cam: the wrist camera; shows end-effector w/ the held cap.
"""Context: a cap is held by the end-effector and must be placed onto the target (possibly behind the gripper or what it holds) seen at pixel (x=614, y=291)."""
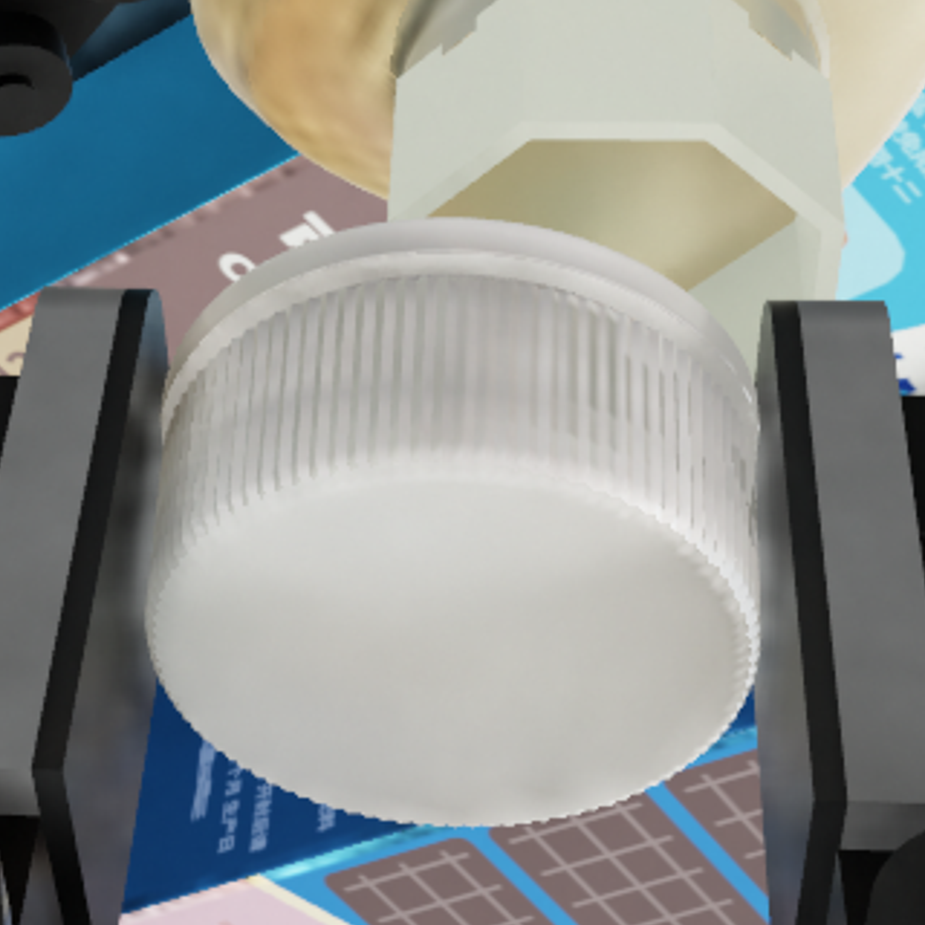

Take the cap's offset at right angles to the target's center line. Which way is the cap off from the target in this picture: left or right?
left

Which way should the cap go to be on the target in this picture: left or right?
right

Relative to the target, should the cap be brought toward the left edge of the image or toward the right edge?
It should be brought toward the right edge.

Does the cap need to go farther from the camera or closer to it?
Farther from the camera, by 2 mm.
